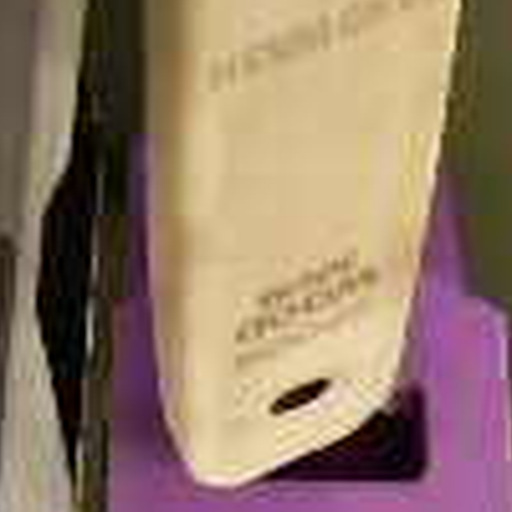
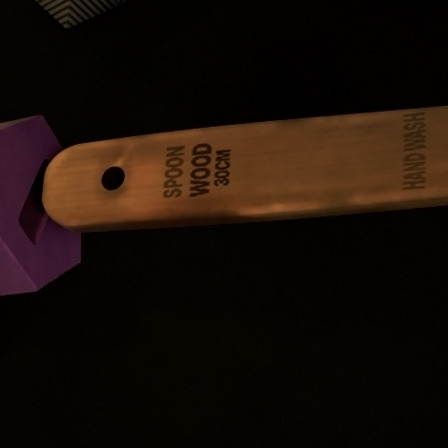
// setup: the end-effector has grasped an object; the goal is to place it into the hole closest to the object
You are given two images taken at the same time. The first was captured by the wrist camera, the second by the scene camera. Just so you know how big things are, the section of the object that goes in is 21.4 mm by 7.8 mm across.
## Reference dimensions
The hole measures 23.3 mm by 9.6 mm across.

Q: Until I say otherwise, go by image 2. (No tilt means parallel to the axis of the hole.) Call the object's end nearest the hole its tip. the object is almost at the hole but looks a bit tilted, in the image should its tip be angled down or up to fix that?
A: its tip should be angled down.
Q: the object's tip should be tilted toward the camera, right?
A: no
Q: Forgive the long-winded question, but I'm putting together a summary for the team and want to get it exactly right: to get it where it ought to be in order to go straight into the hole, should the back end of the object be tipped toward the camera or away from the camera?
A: Toward
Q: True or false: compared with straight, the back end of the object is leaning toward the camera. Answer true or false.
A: false
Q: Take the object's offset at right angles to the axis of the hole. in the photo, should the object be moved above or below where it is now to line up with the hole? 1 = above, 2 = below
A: 2
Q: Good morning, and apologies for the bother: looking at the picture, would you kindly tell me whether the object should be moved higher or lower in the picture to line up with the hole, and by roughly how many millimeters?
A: Lower, by 2.0 mm
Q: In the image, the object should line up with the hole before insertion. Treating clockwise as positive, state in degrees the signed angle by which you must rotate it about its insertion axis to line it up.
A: +25.3°
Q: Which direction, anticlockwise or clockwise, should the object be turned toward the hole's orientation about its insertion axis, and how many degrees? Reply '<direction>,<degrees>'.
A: clockwise,25.3
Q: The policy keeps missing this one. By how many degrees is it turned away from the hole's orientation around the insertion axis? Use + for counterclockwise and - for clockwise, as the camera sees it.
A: 25.3°
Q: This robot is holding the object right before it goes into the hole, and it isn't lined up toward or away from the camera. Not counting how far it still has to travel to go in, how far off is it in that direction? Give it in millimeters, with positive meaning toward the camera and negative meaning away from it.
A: -2.1 mm
